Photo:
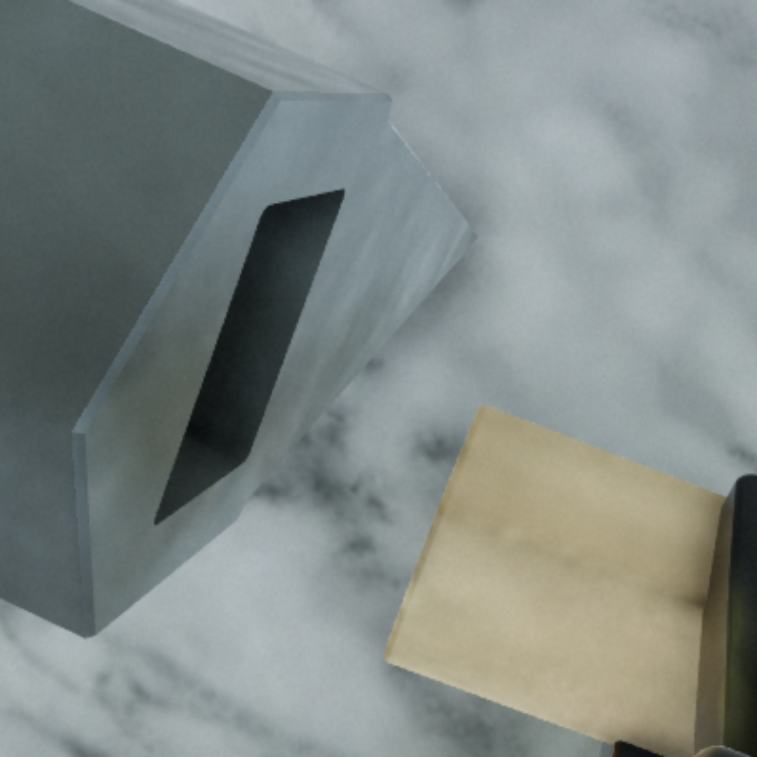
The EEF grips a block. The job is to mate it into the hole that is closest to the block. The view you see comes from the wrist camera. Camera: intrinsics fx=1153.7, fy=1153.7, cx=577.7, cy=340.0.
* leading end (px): (429, 532)
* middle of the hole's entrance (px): (254, 349)
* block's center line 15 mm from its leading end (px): (570, 585)
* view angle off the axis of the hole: 73°
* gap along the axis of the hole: 17.5 mm
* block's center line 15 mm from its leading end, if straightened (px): (567, 596)
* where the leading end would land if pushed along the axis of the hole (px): (271, 459)
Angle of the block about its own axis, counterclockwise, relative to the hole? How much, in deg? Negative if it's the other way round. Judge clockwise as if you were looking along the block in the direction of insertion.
23
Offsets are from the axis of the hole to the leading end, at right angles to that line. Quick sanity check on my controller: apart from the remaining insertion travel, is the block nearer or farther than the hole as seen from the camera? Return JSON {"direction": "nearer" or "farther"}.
{"direction": "farther"}
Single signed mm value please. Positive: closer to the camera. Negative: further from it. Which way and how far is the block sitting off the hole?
-21.9
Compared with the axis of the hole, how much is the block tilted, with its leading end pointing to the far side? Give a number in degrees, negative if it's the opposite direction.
-5
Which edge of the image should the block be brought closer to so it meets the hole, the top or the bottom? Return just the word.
top
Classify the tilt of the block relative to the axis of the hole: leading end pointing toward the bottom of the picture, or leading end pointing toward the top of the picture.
down
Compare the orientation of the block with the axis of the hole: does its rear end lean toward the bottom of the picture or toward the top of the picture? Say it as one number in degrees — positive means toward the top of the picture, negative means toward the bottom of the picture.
4
